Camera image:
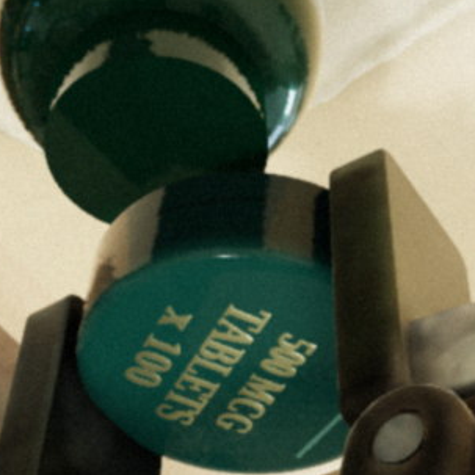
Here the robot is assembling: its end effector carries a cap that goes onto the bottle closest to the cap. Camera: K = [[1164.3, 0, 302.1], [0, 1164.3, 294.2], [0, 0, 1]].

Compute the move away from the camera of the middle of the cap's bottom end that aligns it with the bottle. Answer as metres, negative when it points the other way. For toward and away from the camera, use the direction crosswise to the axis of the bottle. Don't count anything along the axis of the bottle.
-0.004

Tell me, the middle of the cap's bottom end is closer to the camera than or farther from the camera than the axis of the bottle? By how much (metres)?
Farther, 0.004 m

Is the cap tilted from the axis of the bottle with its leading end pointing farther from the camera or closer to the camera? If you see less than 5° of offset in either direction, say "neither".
neither

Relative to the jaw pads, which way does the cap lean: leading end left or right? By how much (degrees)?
Right, 2°

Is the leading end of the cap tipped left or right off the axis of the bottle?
Right

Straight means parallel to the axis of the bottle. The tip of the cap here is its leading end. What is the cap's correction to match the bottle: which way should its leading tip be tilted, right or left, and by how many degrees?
Left, 5 degrees
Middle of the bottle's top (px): (157, 150)
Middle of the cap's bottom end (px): (251, 293)
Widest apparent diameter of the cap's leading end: 320 px
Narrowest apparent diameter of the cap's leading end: 226 px
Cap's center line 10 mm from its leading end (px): (246, 352)
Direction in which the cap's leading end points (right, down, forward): [0.03, -0.71, 0.71]
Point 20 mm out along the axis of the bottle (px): (154, 249)
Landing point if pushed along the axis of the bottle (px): (244, 171)
